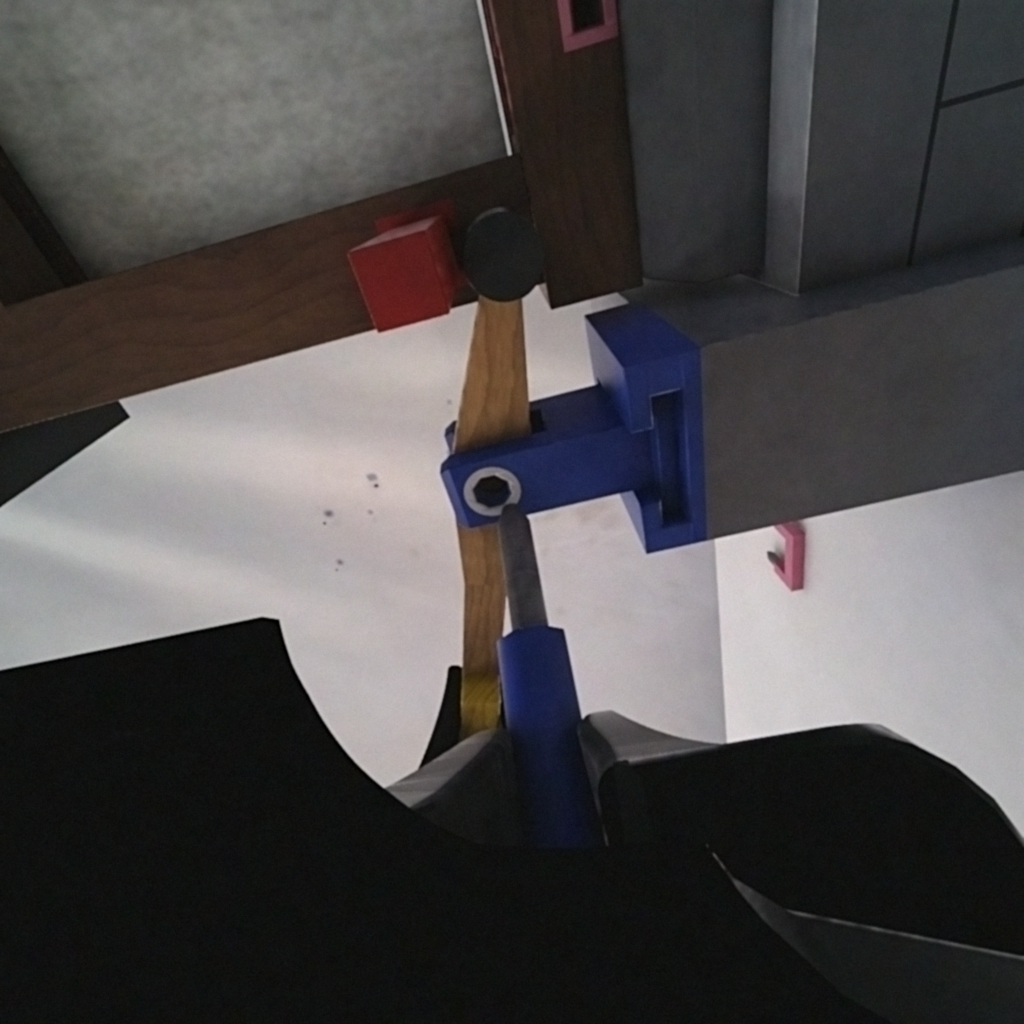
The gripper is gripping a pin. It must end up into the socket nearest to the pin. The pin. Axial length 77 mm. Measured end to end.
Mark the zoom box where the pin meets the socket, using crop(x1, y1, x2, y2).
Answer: crop(370, 400, 580, 610)
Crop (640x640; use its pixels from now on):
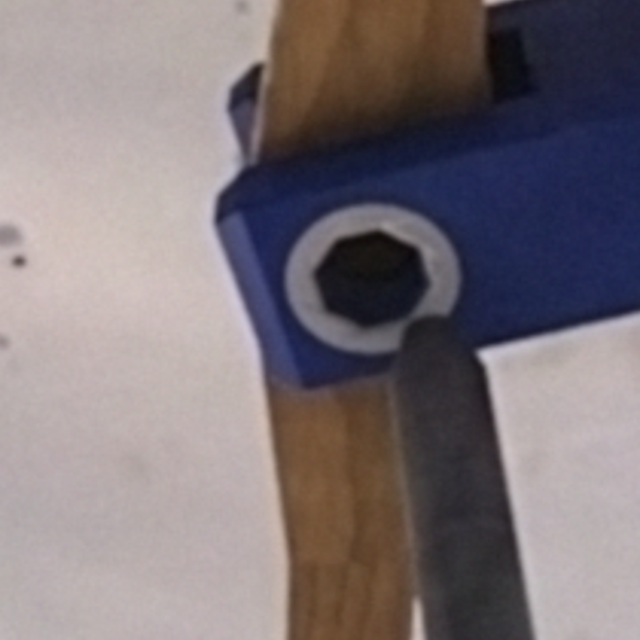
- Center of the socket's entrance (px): (372, 280)
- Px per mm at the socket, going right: 11.5
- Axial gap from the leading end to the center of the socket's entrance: 10 mm

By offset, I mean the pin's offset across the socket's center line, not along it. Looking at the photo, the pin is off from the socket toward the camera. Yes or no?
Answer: Yes

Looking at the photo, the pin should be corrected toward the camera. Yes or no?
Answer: No
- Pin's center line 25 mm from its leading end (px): (474, 606)
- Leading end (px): (430, 328)

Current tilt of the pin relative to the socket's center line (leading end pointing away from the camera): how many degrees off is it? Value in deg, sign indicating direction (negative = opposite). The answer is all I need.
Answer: -21

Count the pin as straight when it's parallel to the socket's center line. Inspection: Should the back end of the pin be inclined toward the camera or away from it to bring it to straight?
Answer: The back end should be inclined 21° toward the camera.

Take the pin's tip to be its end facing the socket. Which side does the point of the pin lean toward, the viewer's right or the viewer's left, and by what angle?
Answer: The viewer's left, 2°
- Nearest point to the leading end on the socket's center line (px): (377, 343)
